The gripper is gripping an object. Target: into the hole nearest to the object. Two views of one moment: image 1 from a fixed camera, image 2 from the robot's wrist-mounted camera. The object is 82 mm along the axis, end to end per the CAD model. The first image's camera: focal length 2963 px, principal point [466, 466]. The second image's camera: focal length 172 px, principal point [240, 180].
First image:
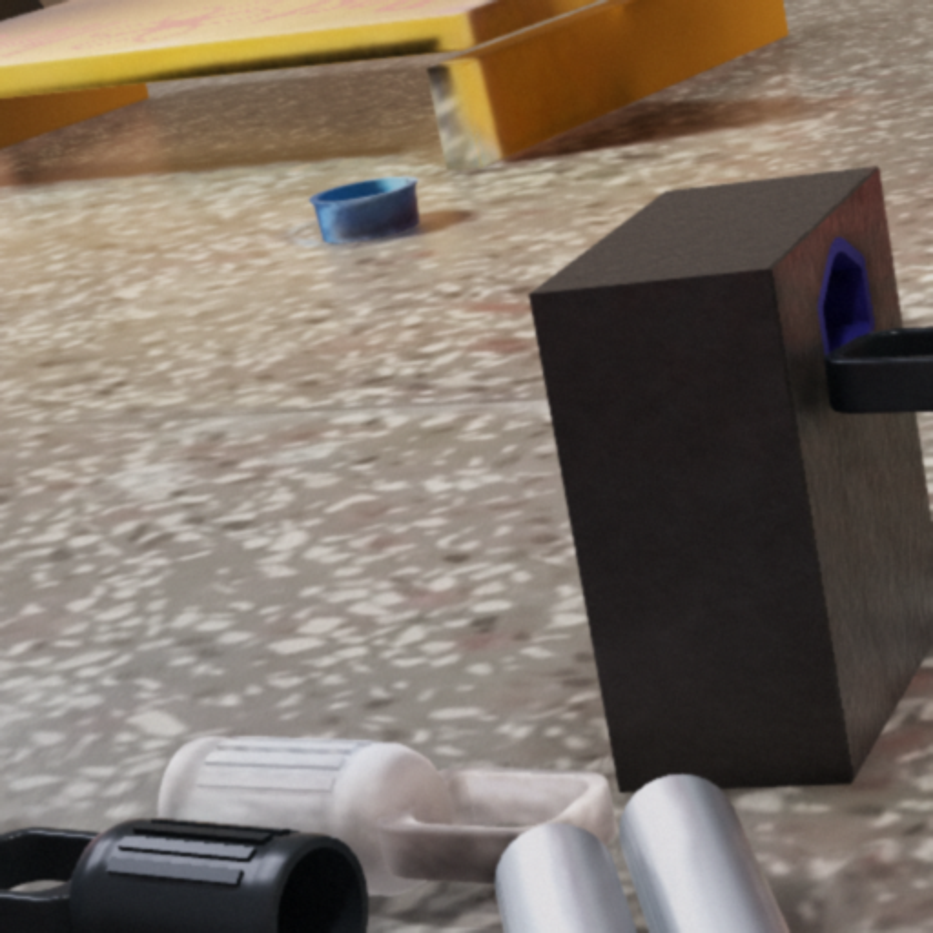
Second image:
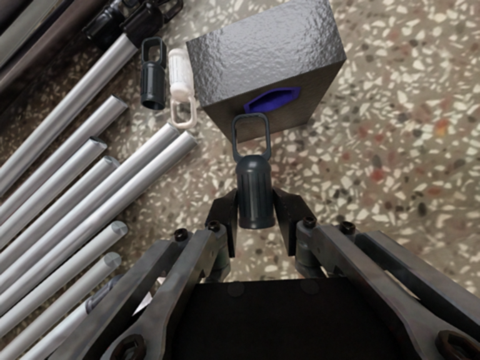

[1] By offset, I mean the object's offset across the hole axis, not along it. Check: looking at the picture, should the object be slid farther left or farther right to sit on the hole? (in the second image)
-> Farther right

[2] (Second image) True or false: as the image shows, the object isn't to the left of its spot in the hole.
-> False

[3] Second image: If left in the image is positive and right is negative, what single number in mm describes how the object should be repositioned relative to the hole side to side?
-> -17.8 mm

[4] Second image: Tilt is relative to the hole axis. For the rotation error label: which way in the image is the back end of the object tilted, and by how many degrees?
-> Left, 10°

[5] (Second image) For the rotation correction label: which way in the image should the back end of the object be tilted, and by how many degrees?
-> Right, 10°

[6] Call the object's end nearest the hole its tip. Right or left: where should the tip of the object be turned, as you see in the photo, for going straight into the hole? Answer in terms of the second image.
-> left

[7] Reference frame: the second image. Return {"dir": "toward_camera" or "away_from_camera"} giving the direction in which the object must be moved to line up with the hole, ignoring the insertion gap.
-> {"dir": "toward_camera"}

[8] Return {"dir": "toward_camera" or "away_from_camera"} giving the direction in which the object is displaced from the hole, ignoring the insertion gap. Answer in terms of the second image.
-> {"dir": "away_from_camera"}
